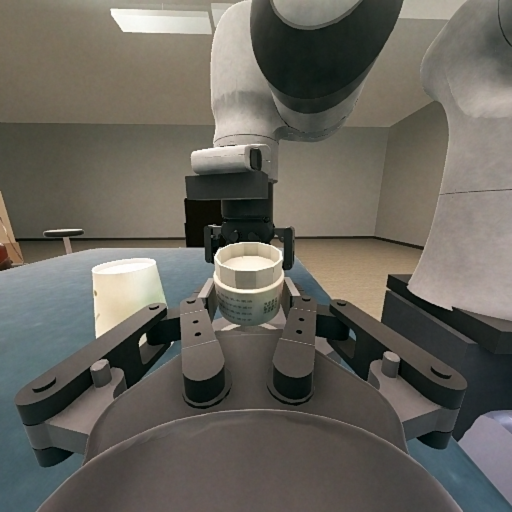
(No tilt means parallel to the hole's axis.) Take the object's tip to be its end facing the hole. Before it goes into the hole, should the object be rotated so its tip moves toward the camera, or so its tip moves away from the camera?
It should be rotated so its tip moves toward the camera.
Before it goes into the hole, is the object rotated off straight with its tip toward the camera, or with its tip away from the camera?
It's rotated with its tip away from the camera.
